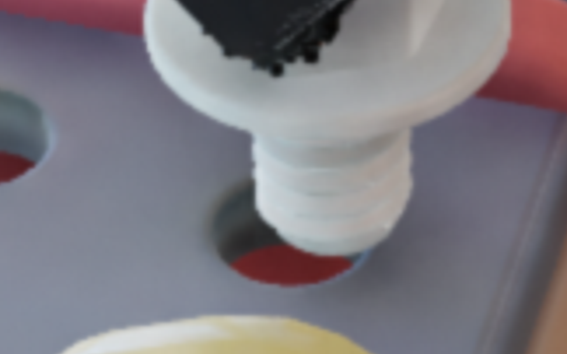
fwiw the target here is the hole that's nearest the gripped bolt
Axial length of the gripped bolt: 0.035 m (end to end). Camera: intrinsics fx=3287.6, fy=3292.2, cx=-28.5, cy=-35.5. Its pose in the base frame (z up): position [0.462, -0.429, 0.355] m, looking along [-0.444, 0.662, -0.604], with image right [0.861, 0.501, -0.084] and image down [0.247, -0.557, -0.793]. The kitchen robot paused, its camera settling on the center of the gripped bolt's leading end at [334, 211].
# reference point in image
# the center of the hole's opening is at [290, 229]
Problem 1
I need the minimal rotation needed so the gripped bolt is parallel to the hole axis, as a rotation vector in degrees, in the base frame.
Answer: [1, 1, 0]
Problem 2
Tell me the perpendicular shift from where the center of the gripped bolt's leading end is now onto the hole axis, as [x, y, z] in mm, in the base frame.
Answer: [-4.6, -0.6, 0.0]
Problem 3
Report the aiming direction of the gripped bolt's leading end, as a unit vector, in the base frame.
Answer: [0.02, -0.01, -1.00]
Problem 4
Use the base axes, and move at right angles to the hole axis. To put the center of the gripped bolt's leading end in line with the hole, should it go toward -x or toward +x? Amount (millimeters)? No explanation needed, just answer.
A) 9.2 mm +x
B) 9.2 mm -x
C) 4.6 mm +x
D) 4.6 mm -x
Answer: D
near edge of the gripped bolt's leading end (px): [336, 257]
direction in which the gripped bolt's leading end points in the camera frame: [0.09, 0.80, 0.59]
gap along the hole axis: 3.6 mm
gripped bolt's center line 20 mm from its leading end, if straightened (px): [331, 52]
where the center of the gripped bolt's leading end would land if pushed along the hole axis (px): [335, 238]
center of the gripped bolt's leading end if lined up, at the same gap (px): [290, 202]
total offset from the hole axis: 4.6 mm
